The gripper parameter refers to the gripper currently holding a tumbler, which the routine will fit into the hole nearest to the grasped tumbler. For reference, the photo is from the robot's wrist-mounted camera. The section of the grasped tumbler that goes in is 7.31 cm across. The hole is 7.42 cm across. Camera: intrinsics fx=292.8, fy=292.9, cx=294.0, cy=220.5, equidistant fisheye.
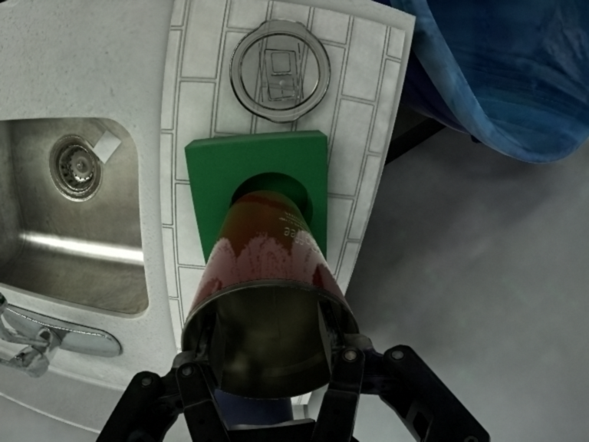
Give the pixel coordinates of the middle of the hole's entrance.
(271,213)
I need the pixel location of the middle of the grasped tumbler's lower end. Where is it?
(264,227)
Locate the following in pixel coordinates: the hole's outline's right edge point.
(312,209)
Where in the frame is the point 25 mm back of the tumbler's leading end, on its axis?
(264,240)
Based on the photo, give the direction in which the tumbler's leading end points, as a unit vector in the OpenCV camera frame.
[-0.11, -0.41, 0.90]
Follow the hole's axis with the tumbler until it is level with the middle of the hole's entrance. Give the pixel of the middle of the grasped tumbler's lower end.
(263,225)
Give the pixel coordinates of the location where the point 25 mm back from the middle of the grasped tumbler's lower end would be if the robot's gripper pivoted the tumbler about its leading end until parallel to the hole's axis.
(264,240)
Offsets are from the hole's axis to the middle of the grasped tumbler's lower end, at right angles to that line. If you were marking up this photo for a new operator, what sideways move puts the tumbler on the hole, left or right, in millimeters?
Right, 7.3 mm
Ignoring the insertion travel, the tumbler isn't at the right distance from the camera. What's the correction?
Bring it closer to the camera.
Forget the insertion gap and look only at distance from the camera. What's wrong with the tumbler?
Too far from the camera.
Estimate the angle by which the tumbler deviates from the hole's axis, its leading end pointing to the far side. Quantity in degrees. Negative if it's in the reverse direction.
+1
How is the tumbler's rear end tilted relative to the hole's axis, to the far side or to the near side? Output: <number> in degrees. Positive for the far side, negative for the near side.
-1
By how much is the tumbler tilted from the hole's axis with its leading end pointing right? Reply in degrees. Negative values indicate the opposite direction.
0
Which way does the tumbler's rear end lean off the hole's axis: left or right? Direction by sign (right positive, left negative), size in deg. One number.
0
